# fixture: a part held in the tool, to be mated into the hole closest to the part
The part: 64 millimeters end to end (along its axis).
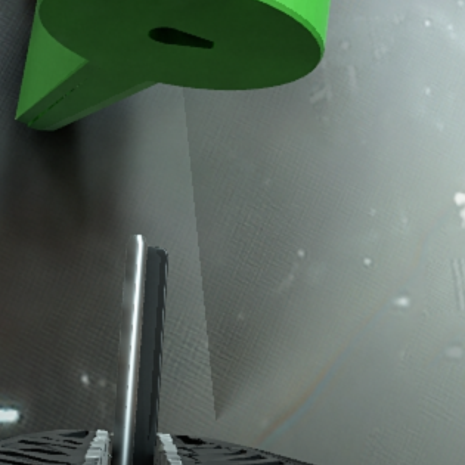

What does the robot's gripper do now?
Swing the part's tail end 5 degrees left, pivoting on its leading end. Move the part 2 mm away from the camera. Then slide it straight in.
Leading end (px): [148, 237]
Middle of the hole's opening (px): [180, 40]
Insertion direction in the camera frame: [0.13, -0.97, 0.21]
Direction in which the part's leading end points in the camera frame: [0.05, -0.98, 0.21]
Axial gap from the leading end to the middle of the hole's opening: 25 mm
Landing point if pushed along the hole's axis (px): [179, 35]
